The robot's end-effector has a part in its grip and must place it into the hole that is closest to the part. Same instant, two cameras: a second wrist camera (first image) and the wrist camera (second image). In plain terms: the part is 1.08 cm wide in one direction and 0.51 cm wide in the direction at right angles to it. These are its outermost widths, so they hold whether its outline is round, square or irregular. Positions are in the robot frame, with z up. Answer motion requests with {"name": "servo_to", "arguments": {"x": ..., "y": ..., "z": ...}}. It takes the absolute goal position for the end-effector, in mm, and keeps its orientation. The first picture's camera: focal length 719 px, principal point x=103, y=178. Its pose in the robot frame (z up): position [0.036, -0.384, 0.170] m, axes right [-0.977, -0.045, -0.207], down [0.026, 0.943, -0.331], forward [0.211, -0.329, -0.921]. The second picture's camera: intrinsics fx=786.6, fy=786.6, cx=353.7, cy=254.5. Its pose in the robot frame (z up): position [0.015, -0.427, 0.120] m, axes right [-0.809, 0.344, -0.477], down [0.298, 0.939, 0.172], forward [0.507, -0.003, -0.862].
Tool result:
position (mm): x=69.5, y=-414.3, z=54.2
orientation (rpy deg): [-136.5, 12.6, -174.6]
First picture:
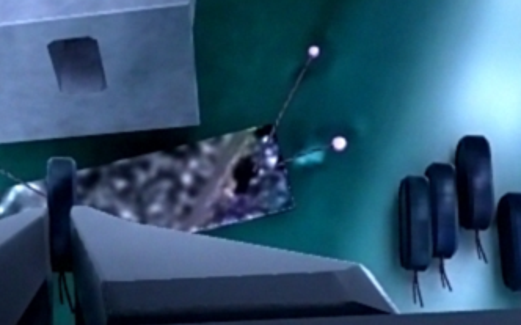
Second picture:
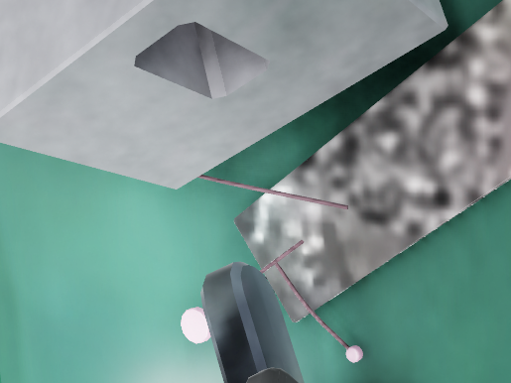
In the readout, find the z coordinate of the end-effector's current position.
54.2 mm
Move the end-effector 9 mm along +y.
{"name": "servo_to", "arguments": {"x": 69.5, "y": -405.3, "z": 54.2}}
